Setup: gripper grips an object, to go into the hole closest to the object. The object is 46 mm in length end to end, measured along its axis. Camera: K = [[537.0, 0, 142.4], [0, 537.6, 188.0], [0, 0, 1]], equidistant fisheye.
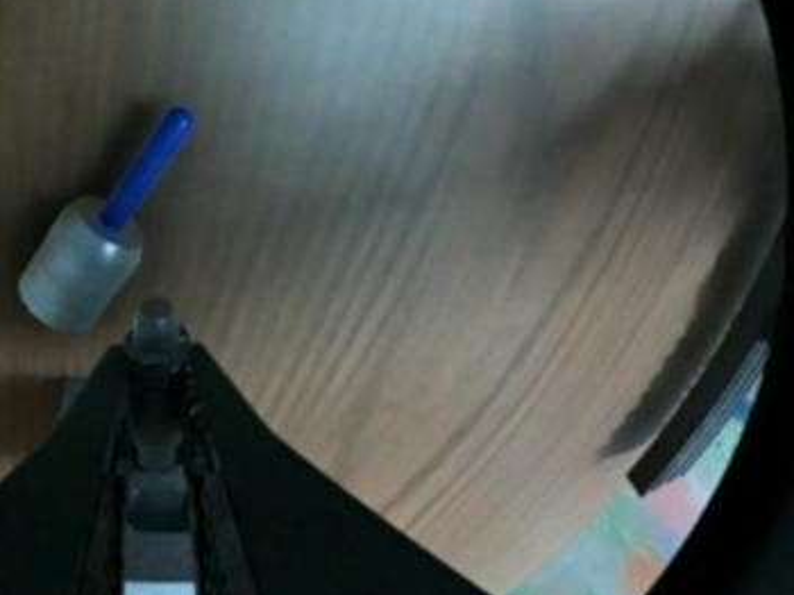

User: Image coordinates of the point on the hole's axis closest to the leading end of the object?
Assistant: (172, 463)

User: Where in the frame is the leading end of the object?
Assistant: (156, 452)

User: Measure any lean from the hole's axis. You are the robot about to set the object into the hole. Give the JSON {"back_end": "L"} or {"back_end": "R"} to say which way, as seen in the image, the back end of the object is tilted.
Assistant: {"back_end": "L"}

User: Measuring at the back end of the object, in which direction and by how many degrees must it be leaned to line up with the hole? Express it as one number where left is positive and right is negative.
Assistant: -3.6°

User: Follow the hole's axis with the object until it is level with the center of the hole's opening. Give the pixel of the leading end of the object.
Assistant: (148, 501)

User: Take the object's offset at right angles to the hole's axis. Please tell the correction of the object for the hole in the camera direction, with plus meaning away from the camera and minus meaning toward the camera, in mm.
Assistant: -2.1 mm

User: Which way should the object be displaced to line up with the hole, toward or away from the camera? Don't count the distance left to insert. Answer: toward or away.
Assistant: toward

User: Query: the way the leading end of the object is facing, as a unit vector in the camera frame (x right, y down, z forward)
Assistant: [0.02, 0.82, 0.56]

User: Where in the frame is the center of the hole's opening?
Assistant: (162, 510)

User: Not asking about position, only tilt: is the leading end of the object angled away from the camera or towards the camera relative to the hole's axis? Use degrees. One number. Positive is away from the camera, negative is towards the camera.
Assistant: 9.0

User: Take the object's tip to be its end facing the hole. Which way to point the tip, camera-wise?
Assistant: Toward the camera.

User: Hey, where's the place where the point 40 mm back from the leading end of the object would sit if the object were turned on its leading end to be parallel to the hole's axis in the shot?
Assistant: (177, 309)

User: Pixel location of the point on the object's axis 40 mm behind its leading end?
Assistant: (156, 334)

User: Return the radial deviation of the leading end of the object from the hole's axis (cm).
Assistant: 0.43 cm
